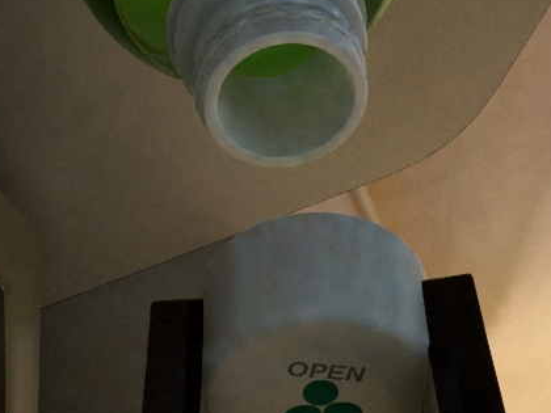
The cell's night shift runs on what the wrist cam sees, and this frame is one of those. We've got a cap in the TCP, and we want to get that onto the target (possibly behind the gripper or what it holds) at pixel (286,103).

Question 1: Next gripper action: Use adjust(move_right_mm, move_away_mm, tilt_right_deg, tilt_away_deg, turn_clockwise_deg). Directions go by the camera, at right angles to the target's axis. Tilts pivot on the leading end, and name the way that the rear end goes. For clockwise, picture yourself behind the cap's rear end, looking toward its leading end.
adjust(2.6, -7.4, 7, -1, 0)
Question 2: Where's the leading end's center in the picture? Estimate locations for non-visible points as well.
(312, 289)
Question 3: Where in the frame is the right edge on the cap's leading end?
(425, 272)
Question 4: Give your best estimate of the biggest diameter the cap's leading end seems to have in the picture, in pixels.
228 px
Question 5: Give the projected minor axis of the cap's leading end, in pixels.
154 px
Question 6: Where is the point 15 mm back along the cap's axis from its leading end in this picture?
(319, 381)
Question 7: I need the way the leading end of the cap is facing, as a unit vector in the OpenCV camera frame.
[-0.06, -0.67, 0.74]
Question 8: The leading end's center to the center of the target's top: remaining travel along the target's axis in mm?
31.2 mm
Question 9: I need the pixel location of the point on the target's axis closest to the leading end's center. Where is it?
(322, 246)
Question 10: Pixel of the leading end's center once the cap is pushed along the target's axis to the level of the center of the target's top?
(278, 144)
